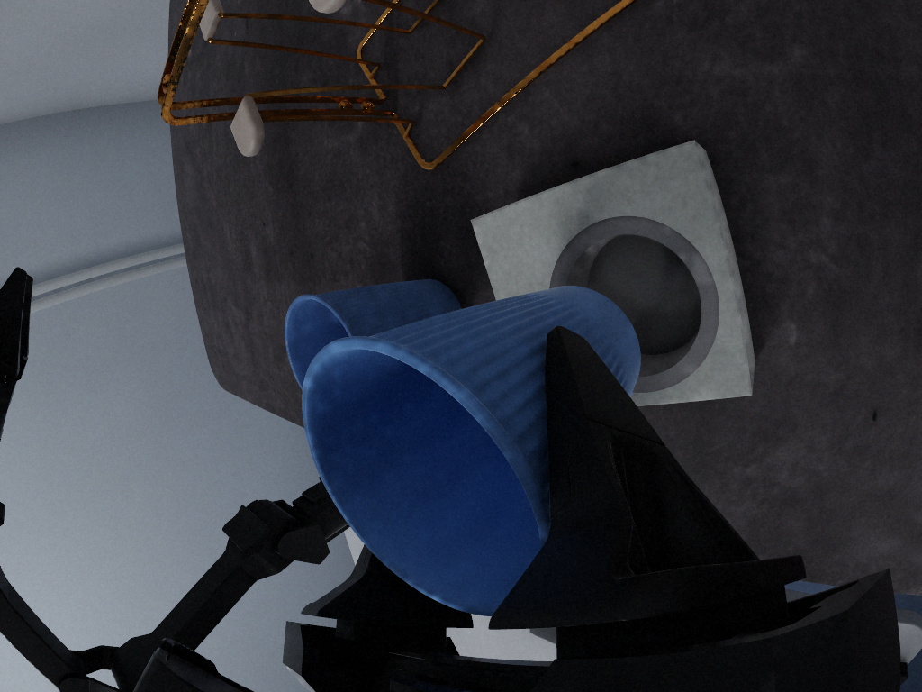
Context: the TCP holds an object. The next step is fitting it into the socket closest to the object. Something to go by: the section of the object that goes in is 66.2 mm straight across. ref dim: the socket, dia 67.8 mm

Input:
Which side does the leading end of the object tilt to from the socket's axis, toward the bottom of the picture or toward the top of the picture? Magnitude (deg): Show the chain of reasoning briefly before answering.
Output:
Leading end at (577, 350)
50 mm back along its center line: (519, 400)
If it were straight, that would be at (519, 397)
The difference has a component of 3.5 px toward the bottom of the picture
At about 2.54 px/mm, that's 3.5 / 2.54 = 1.4 mm
Its rear end leans asin(1.4 / 50) = 2° that way, so its leading end points toward the top of the picture
So: up, 2 degrees
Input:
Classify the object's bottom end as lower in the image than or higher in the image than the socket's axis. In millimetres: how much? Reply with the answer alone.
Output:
lower, 15.5 mm
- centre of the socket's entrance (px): (629, 308)
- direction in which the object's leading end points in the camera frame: [0.60, -0.33, 0.72]
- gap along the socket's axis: 27.2 mm
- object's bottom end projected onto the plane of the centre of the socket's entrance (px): (598, 332)
